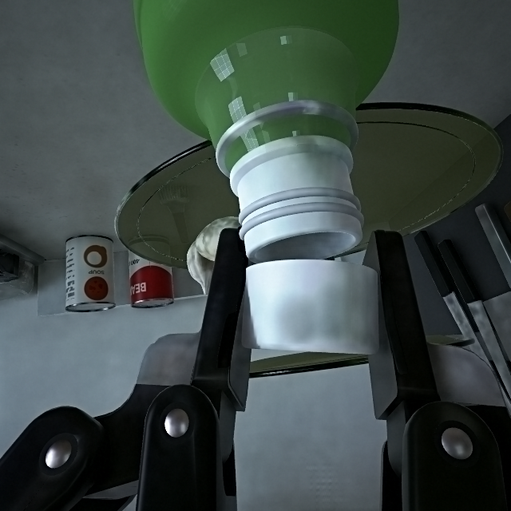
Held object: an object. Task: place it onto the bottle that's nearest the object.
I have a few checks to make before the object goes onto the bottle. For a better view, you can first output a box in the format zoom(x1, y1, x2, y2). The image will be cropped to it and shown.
zoom(160, 170, 400, 410)
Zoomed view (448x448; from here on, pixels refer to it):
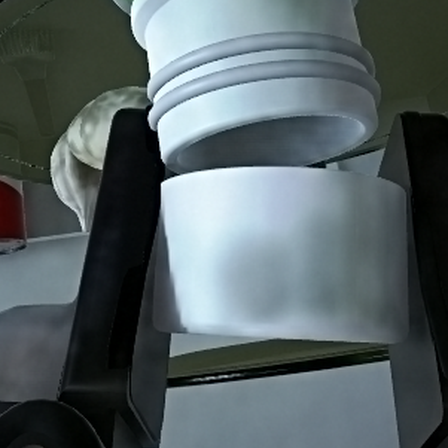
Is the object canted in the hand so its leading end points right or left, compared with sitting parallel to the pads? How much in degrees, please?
0 degrees
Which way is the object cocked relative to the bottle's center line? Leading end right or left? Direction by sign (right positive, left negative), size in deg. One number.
11
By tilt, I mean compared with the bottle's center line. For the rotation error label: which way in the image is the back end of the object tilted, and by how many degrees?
Left, 11°
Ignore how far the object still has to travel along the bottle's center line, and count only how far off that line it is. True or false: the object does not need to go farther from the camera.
True
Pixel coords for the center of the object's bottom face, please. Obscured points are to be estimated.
[277, 194]
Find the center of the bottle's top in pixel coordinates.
[269, 150]
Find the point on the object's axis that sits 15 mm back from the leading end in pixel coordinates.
[276, 319]
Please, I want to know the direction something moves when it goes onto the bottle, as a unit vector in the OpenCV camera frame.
[-0.14, -0.95, 0.27]
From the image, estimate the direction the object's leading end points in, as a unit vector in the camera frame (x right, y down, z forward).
[0.05, -0.97, 0.25]
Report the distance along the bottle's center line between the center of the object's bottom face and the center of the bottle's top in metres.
0.0046 m
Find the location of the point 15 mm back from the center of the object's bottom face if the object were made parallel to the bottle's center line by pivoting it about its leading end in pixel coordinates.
[301, 318]
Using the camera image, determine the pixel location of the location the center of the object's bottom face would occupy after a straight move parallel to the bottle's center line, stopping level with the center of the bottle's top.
[270, 159]
